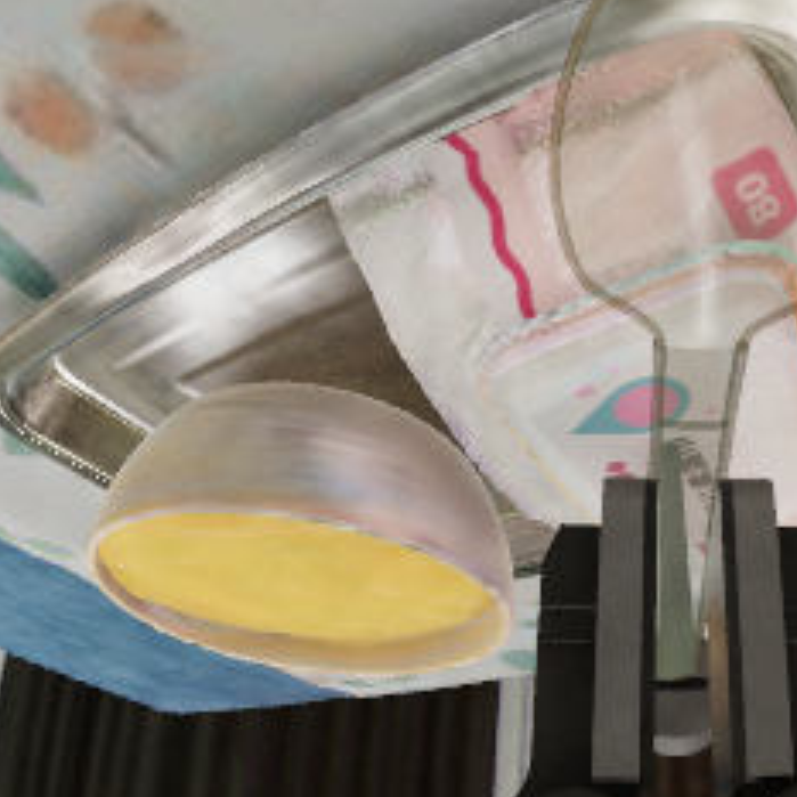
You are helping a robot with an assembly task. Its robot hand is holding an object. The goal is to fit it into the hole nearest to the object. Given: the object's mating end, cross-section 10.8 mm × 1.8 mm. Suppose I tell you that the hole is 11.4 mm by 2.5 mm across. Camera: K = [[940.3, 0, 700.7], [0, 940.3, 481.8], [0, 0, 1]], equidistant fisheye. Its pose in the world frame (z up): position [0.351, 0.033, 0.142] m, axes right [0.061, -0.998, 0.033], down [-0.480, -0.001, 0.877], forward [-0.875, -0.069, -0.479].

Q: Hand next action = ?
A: Tilt the object's tail end 7 degrees closer to the camera, pivoting on its leading end. Move the object 2.1 mm right. Then slide it straight in.

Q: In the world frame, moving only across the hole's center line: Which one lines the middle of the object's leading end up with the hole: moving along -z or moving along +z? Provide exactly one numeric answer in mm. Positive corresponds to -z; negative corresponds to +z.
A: -0.5

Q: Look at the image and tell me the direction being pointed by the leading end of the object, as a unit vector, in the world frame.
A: [-0.99, 0.01, 0.12]

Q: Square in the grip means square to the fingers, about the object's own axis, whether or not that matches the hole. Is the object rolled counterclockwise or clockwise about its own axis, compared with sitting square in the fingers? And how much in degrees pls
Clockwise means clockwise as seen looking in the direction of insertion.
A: 0 degrees
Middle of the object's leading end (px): (666,678)
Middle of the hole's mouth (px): (678,683)
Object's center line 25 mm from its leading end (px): (673,614)
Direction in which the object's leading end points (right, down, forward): [-0.07, 0.58, 0.81]
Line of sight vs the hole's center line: 17 degrees
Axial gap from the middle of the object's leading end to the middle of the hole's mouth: 1.6 mm
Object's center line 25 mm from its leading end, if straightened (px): (671,631)
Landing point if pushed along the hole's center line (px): (666,680)
